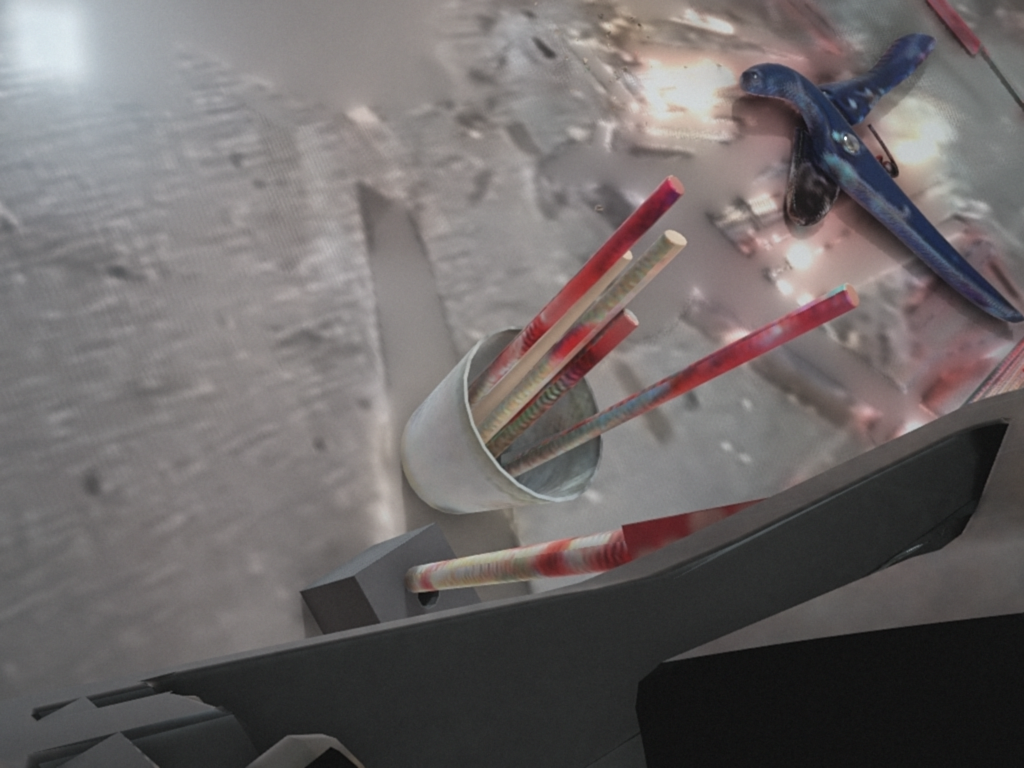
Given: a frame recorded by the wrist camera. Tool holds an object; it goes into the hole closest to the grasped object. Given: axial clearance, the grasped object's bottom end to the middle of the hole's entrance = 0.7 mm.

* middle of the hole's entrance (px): (428, 592)
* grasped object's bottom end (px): (412, 579)
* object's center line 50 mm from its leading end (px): (515, 564)
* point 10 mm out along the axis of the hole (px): (447, 588)
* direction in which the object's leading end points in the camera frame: [-0.46, 0.26, 0.85]
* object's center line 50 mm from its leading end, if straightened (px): (524, 553)
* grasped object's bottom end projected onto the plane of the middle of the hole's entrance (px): (411, 579)
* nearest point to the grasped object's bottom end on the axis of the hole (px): (429, 592)
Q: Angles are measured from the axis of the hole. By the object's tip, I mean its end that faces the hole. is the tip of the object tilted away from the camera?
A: yes
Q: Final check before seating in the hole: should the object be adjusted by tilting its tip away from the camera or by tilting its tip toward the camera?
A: It should be adjusted by tilting its tip 2.5° toward the camera.
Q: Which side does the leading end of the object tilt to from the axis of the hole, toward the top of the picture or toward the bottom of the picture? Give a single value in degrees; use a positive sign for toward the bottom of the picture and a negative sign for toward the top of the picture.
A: -1.8
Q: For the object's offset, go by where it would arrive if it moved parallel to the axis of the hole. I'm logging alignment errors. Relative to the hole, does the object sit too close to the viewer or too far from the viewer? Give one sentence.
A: It sits too close to the viewer.
